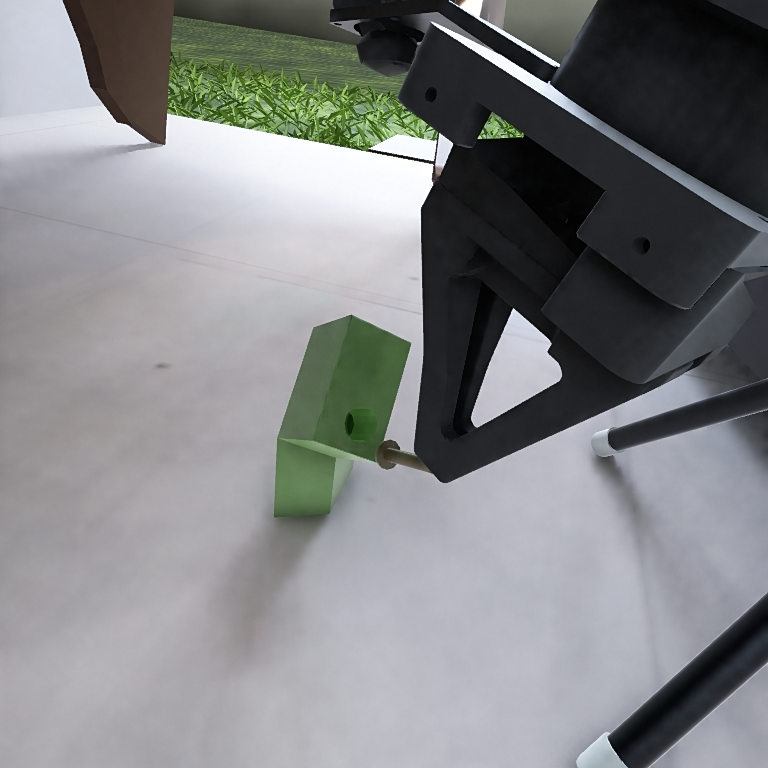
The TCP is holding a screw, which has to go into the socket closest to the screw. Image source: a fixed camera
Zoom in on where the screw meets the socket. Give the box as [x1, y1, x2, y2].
[280, 390, 450, 560]
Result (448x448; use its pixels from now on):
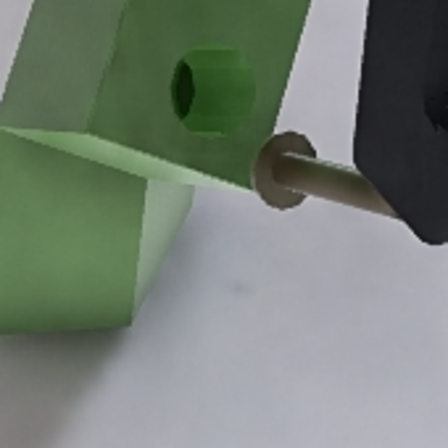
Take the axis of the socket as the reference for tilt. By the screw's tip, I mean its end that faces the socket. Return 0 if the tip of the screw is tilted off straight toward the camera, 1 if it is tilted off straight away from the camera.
0
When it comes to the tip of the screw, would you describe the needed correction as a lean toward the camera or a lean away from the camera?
Away
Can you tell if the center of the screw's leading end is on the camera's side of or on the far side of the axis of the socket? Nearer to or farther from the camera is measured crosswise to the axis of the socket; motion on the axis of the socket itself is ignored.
Far side
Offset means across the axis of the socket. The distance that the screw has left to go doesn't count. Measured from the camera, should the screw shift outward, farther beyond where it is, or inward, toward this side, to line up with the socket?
Inward
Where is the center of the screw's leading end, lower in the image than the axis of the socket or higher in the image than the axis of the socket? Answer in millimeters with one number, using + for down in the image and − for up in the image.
10
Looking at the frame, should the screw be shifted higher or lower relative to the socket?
Higher
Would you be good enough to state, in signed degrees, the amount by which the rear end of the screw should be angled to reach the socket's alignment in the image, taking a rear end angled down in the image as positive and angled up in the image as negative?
-5.5°
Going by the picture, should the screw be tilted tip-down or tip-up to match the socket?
tip-down
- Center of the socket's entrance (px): [213, 90]
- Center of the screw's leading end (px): [273, 166]
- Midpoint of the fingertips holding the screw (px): [411, 194]
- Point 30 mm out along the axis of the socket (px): [330, 91]
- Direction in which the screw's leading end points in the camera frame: [-0.58, -0.05, 0.81]
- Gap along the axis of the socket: 13 mm
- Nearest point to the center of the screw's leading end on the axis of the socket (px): [259, 90]
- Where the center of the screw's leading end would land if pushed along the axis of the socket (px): [226, 162]
